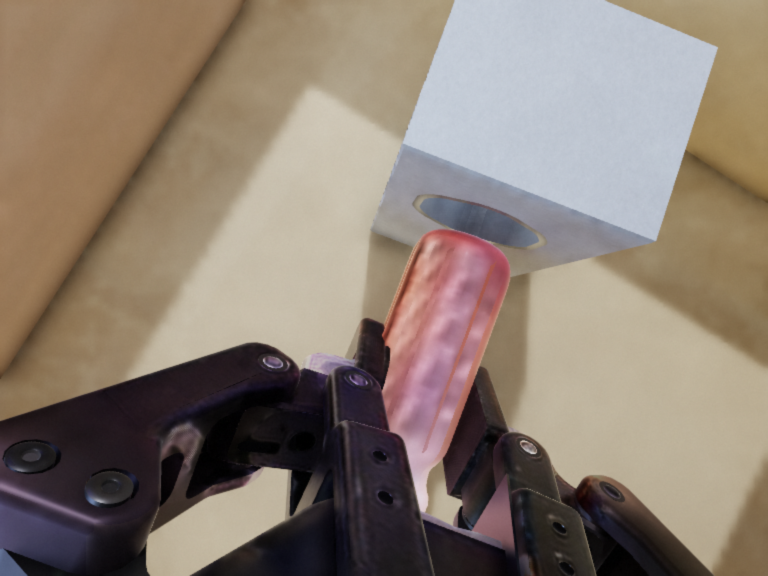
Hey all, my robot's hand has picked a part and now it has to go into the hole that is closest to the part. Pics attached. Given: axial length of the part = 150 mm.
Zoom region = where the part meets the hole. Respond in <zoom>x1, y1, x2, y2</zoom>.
<zoom>260, 150, 590, 480</zoom>
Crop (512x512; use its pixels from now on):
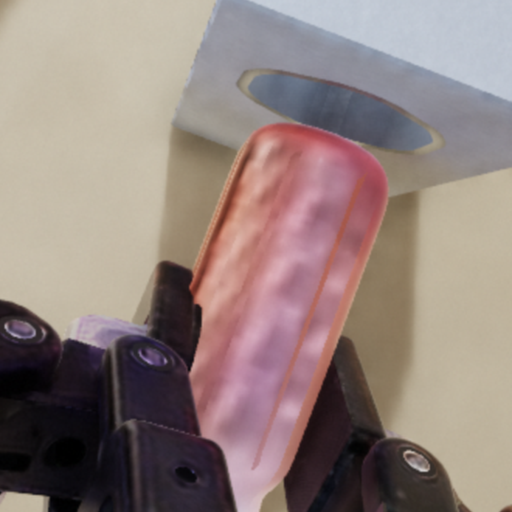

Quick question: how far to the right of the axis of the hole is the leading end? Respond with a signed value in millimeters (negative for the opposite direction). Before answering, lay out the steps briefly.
Leading end at (327, 136), hole at (337, 114)
Gap along the axis ≈ 3.4 mm
Pushed straight in, it lands at (333, 118)
Its miss has a component of 2.5 px left
Scale that way ≈ 5.57 px/mm
Offset = 2.5 / 5.57 = 0.4 mm
=> -0.4

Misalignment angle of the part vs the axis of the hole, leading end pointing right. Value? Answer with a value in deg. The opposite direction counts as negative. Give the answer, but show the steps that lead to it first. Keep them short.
Leading end at (327, 136)
50 mm back along its center line: (230, 395)
If it were straight, that would be at (235, 397)
The difference has a component of 5.3 px left
At about 5.64 px/mm, that's 5.3 / 5.64 = 0.9 mm
Its back end leans asin(0.9 / 50) = 1° that way, so its leading end points right
=> 1

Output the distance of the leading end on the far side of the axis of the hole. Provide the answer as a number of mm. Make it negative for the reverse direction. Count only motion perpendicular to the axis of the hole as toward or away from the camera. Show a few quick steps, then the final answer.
Leading end at (327, 136), hole at (337, 114)
Gap along the axis ≈ 3.4 mm
Pushed straight in, it lands at (333, 118)
Its miss has a component of 5.3 px to the far side
Scale that way ≈ 1.36 px/mm
Offset = 5.3 / 1.36 = 3.9 mm
=> 3.9

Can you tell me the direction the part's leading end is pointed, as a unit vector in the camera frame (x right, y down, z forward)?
[0.36, -0.93, 0.07]

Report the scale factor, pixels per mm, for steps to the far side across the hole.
1.4

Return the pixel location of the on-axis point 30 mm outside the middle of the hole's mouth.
(281, 272)
